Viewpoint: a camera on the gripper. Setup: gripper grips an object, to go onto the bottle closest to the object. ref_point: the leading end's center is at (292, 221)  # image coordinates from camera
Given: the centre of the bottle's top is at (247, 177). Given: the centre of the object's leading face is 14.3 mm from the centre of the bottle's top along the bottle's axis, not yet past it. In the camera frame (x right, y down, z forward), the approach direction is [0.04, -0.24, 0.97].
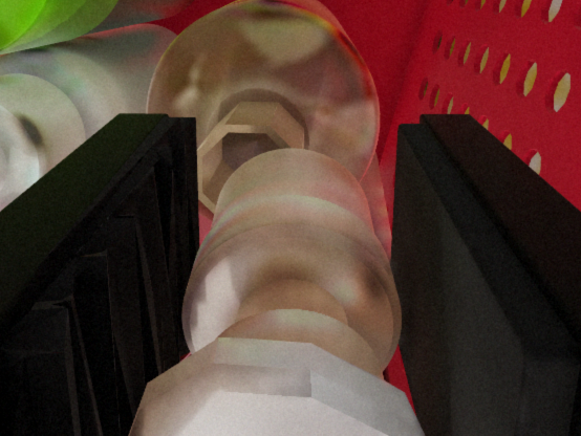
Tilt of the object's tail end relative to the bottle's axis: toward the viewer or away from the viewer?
away

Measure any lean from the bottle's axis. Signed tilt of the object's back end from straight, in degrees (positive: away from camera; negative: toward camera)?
+4°

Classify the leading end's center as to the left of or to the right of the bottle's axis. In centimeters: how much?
right, 0.89 cm
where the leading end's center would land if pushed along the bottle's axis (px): (296, 189)

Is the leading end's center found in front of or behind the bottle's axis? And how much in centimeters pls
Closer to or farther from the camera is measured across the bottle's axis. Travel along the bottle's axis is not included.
0.00 cm

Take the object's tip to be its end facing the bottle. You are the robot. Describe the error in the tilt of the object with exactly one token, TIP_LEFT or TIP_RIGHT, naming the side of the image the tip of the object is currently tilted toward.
TIP_LEFT

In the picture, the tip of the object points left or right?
left
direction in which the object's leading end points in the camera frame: [0.02, -0.31, 0.95]
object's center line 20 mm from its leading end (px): (287, 295)
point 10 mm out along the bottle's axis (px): (239, 197)
